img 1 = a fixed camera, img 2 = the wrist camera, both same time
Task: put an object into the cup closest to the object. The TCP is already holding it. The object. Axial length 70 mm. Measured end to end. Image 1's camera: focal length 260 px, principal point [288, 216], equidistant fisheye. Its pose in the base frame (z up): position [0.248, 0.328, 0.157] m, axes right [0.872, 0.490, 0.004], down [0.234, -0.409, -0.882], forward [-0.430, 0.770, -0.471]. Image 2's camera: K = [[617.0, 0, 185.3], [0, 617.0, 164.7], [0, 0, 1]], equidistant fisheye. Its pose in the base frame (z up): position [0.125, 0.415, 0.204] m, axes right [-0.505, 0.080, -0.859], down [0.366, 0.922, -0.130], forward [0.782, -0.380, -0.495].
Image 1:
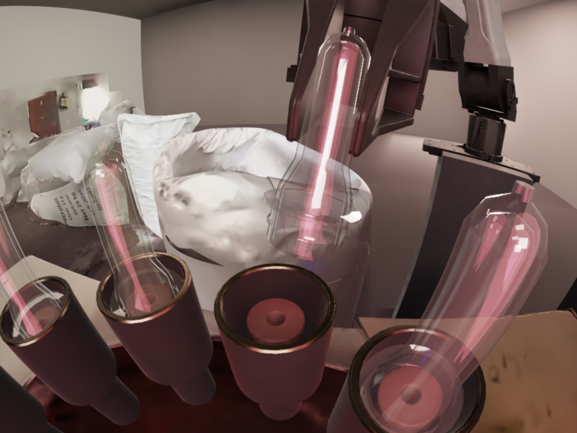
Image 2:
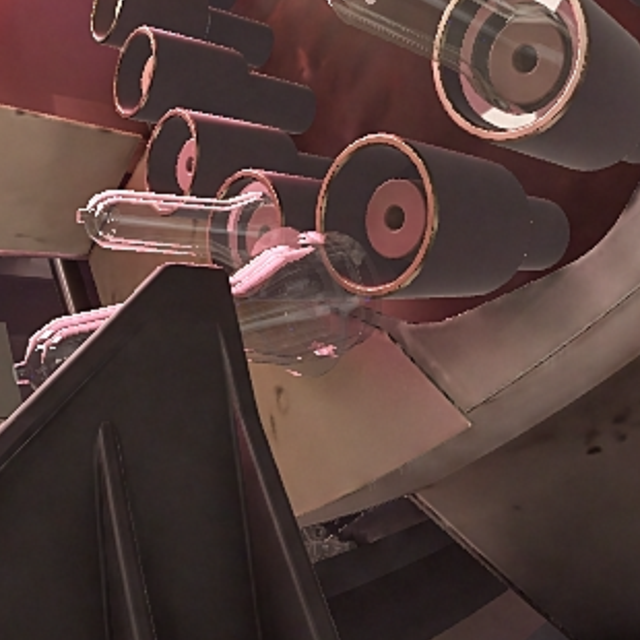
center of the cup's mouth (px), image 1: [274, 300]
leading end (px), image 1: [304, 241]
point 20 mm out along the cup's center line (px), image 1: [272, 248]
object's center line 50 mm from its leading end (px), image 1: [338, 87]
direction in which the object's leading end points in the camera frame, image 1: [-0.19, 0.92, 0.33]
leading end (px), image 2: [339, 289]
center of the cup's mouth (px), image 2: [370, 215]
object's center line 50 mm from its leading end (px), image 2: [126, 349]
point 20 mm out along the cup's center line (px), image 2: [307, 208]
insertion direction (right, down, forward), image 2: [0.86, 0.13, 0.49]
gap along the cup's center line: 12.7 mm
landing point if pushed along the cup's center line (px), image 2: [378, 289]
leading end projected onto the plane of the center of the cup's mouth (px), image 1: [302, 270]

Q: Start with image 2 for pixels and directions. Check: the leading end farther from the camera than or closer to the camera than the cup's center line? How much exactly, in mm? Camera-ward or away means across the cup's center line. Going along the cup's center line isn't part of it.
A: closer, 4.3 mm

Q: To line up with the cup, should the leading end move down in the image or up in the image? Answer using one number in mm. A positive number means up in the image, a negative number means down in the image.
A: 16.8

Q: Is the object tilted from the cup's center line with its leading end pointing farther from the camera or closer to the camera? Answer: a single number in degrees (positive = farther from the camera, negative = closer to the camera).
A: -1

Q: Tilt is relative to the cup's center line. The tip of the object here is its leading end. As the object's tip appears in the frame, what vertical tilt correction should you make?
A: Tip tilted down

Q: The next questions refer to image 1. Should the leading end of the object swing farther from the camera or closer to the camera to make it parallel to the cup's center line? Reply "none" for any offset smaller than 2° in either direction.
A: farther

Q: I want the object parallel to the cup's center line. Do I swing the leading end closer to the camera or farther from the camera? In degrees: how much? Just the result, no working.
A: farther, 8°
